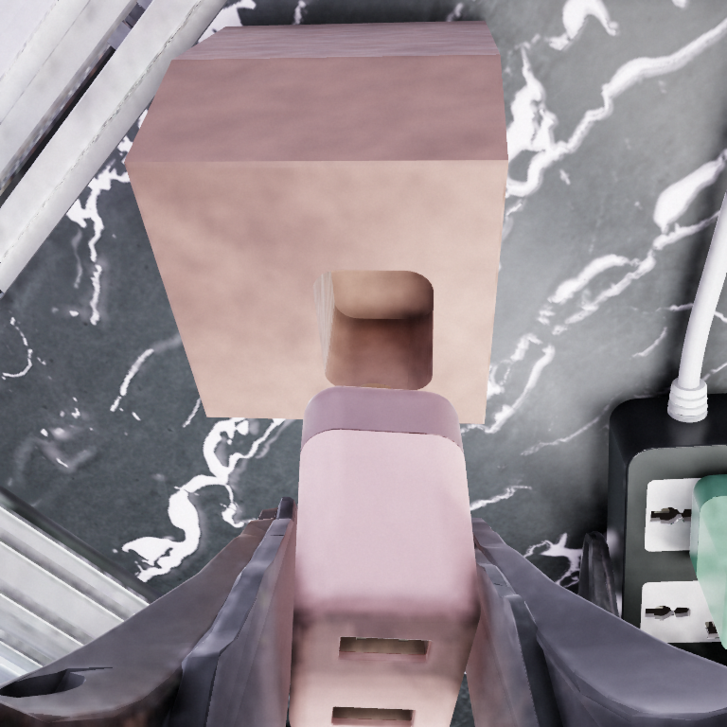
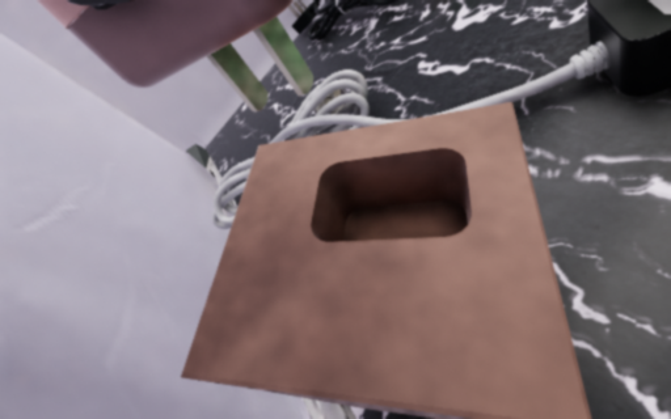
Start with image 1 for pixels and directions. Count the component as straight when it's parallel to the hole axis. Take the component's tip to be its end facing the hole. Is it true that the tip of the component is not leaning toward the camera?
Yes
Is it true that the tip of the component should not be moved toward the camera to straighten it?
No
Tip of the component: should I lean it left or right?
Right.
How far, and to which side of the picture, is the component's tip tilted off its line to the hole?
4° to the left
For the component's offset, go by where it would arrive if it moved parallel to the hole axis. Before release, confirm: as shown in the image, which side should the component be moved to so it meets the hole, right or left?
Left
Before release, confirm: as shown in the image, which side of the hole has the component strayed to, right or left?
Right
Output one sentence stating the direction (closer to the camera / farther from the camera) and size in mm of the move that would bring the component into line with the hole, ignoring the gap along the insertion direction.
Move it 14.3 mm farther from the camera.
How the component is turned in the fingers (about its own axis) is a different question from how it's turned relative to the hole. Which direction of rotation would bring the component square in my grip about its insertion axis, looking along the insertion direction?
Counterclockwise
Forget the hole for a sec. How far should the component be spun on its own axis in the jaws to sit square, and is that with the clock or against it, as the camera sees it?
8 degrees against the clock
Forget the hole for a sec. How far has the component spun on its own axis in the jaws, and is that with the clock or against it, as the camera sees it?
8 degrees with the clock
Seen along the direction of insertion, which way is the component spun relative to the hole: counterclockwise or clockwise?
It's spun clockwise.
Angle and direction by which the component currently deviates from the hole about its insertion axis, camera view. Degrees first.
7° clockwise
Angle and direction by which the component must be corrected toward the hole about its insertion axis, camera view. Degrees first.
7° counterclockwise
